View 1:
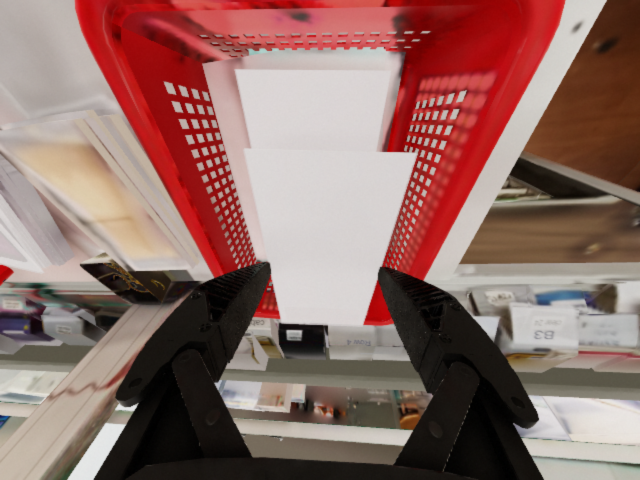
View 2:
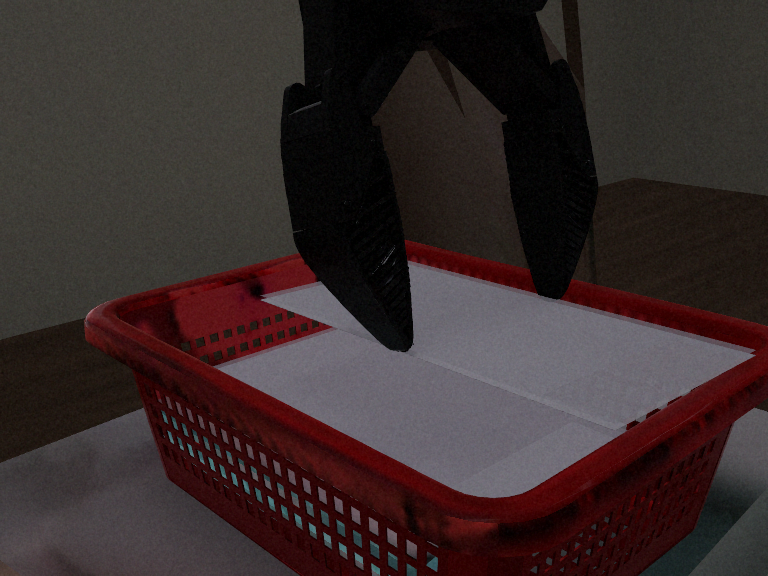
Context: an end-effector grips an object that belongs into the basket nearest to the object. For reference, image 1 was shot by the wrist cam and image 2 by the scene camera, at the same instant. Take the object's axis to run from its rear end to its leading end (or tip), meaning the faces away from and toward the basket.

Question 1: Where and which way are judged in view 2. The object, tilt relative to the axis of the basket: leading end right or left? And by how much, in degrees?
0°
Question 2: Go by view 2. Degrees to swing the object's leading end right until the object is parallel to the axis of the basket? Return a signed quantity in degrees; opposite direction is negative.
0
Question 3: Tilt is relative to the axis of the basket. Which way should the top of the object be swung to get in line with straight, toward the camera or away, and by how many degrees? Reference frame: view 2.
Toward the camera, 2°
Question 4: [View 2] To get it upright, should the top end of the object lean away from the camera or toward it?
toward
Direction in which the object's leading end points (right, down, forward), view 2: [0.00, 0.96, 0.28]
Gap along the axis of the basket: 4.4 mm
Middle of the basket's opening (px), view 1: [310, 237]
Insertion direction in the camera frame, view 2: [0.01, 0.95, 0.30]
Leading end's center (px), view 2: [483, 325]
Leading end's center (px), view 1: [324, 268]
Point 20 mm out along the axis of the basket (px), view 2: [414, 278]
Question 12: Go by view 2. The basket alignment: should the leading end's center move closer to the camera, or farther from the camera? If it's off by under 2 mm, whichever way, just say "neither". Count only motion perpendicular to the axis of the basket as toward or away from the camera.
Farther
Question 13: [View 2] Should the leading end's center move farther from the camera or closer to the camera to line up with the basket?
Farther
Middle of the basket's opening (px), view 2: [413, 325]
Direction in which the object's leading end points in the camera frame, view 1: [0.03, -0.62, 0.78]
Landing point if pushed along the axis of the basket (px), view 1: [324, 264]
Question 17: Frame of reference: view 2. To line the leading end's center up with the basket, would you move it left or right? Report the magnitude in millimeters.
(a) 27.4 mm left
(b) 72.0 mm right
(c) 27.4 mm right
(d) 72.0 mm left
a
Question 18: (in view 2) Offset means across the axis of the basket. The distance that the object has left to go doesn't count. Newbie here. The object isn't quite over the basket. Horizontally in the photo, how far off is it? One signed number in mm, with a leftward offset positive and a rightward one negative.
-27.4 mm
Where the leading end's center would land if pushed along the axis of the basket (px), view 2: [482, 335]
